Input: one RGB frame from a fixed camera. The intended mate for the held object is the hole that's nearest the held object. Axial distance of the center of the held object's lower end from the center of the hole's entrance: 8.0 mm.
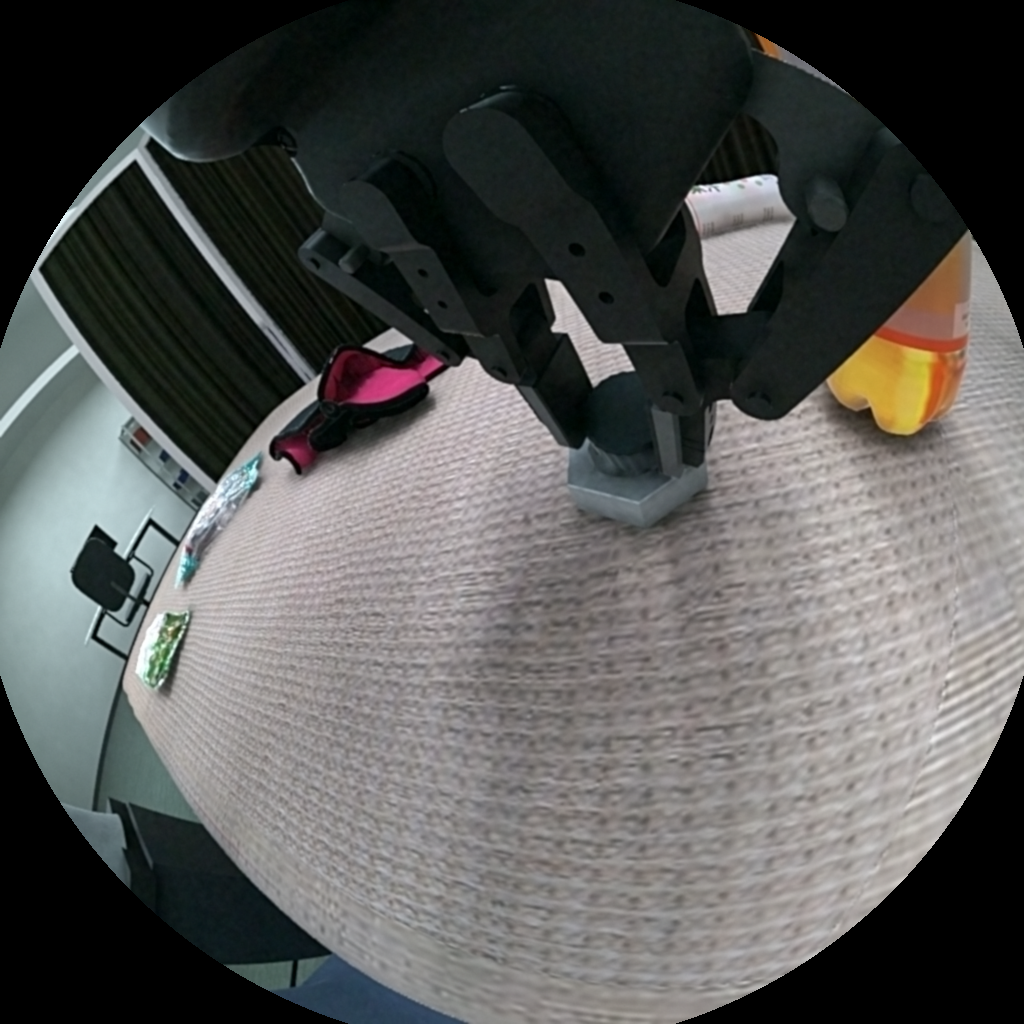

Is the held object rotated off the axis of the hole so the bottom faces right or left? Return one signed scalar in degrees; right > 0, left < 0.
5
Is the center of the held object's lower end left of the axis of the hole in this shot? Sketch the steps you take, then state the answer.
Bottom at (635, 428), hole at (631, 442)
Gap along the axis ≈ 8.0 mm
Pushed straight in, it lands at (640, 444)
Its miss has a component of 7.9 px right
Scale that way ≈ 2.65 px/mm
Offset = 7.9 / 2.65 = 3.0 mm
Final answer: No
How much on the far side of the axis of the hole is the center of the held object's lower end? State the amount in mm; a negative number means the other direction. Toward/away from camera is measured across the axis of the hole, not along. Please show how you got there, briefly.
Bottom at (635, 428), hole at (631, 442)
Gap along the axis ≈ 8.0 mm
Pushed straight in, it lands at (640, 444)
Its miss has a component of 4.7 px closer to the camera
Scale that way ≈ 1.79 px/mm
Offset = 4.7 / 1.79 = 2.6 mm
Final answer: -2.6
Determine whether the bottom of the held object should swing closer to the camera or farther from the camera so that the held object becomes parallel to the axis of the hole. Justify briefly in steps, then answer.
If it were straight, the held object would be seen about 51° from end-on
It's seen about 27° from end-on
Its back end leans 51 - 27 = 24° closer to the camera, so its bottom points farther from the camera
Final answer: Closer
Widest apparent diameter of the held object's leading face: 87 px
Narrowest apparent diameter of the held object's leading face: 79 px
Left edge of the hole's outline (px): (587, 455)
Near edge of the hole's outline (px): (640, 475)
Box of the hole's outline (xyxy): [587, 412, 676, 477]
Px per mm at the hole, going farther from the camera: 1.8
